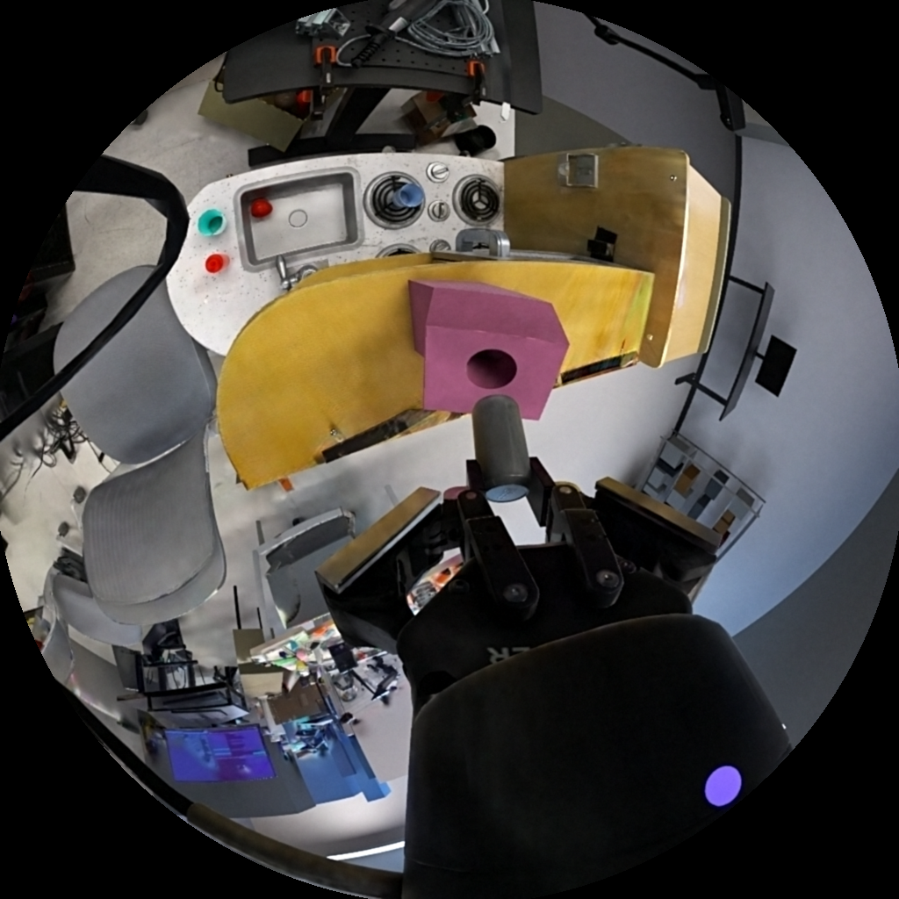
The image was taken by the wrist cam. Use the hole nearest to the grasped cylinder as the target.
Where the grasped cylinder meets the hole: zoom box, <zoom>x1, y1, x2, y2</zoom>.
<zoom>370, 340, 590, 560</zoom>
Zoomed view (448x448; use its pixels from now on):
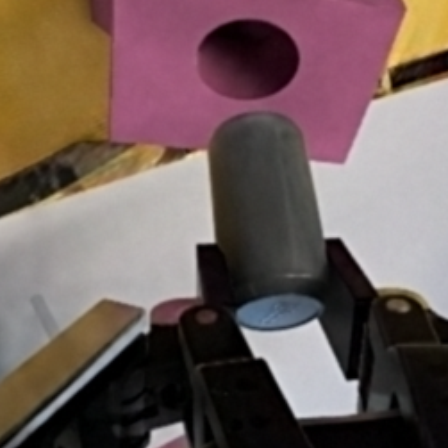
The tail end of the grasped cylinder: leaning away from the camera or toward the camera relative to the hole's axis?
Away
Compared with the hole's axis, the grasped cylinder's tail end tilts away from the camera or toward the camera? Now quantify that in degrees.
Away, 6°
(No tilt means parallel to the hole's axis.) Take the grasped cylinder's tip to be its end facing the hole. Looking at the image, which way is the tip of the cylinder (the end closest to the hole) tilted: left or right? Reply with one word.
left
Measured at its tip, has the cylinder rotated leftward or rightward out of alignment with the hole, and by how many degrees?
Leftward, 4°
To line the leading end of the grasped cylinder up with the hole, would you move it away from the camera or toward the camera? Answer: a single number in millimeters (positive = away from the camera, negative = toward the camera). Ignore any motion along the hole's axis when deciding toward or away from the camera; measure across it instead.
-8
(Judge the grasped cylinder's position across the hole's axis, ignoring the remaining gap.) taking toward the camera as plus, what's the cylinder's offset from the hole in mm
-8 mm
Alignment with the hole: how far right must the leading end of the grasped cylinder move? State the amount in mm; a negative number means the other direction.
-1
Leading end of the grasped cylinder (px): (255, 141)
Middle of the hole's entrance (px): (247, 61)
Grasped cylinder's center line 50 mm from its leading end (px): (276, 298)
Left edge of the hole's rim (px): (195, 65)
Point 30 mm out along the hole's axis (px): (252, 128)
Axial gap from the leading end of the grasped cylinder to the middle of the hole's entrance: 27 mm
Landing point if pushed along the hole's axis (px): (251, 80)
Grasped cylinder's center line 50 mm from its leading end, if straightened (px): (262, 289)
